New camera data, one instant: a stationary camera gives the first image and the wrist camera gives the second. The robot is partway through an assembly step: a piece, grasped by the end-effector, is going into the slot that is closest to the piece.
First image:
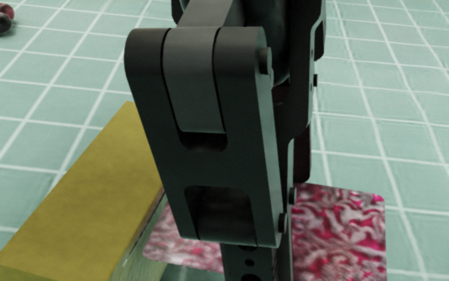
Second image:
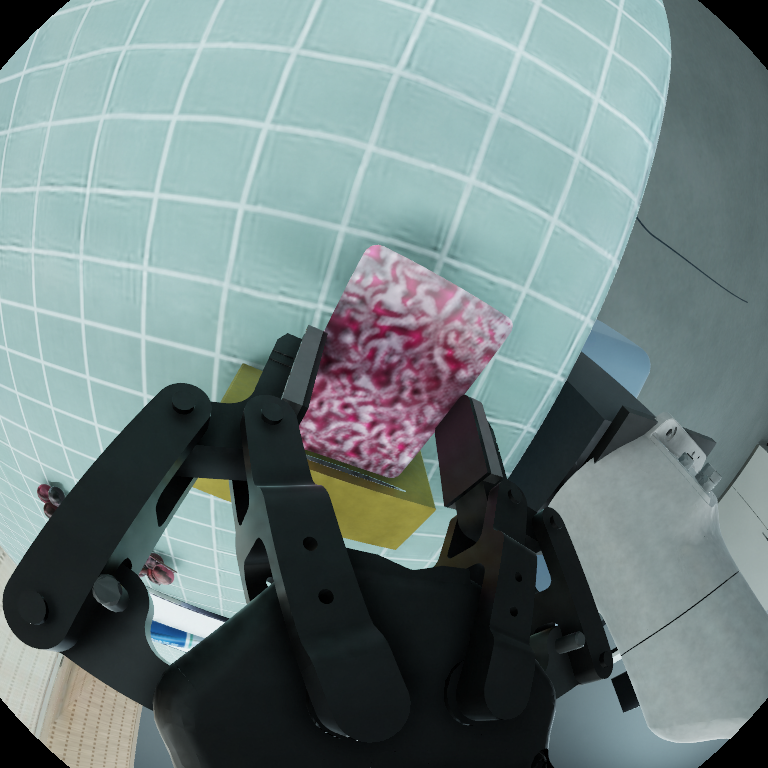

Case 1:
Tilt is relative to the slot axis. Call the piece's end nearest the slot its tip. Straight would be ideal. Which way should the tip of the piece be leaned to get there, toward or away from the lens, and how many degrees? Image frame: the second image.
Toward the lens, 4°
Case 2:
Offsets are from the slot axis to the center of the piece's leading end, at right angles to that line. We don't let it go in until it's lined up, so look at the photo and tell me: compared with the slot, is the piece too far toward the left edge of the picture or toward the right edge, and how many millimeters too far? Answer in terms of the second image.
Toward the left edge, 3.4 mm
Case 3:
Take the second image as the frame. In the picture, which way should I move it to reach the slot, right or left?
right
